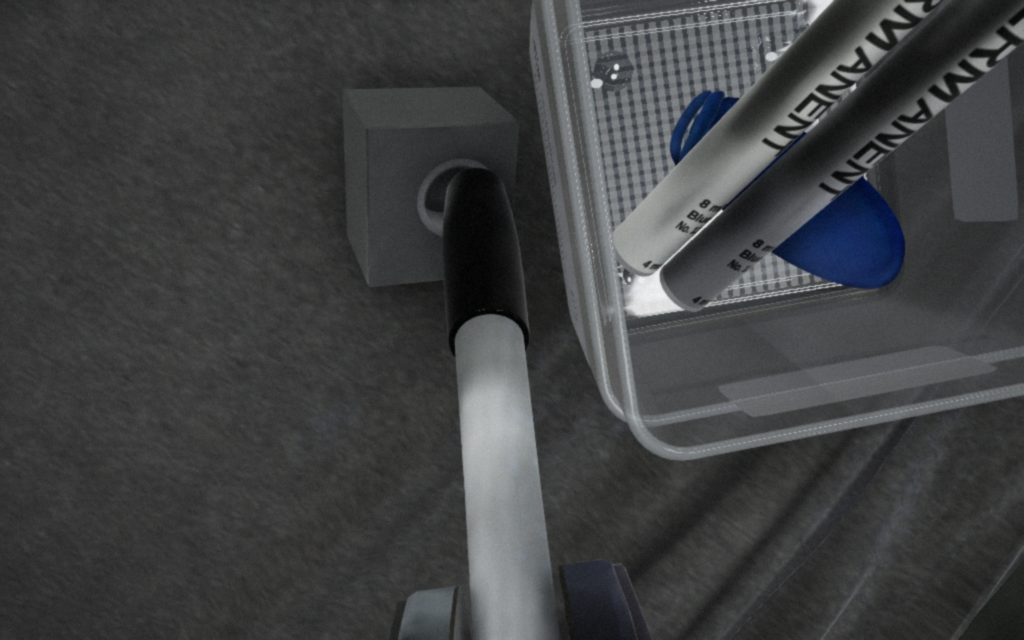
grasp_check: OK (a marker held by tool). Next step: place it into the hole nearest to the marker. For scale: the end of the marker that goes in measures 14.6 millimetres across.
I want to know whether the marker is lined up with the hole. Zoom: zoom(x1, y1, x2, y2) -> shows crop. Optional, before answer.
zoom(390, 130, 640, 380)
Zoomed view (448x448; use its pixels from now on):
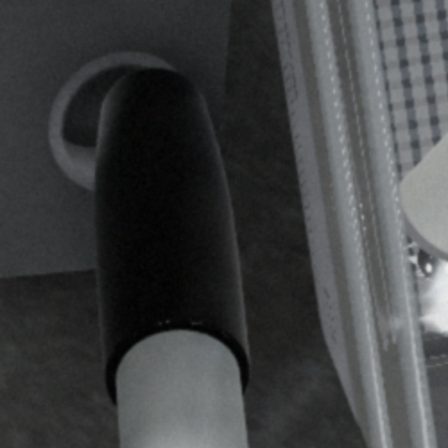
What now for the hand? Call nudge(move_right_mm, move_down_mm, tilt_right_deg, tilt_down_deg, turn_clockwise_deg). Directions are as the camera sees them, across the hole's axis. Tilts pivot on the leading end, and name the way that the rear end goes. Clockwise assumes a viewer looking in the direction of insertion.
nudge(-3.1, 2.8, 14, -7, 0)
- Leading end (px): (153,110)
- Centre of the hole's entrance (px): (122,124)
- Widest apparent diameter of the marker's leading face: 105 px
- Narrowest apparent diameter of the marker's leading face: 92 px
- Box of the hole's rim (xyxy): [61, 64, 182, 182]
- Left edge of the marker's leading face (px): (100,110)
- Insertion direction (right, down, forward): [-0.33, -0.49, 0.81]
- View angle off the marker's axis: 30 deg
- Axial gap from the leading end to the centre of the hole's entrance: 3.3 mm
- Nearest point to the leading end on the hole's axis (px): (130,134)
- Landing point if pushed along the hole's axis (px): (145,100)
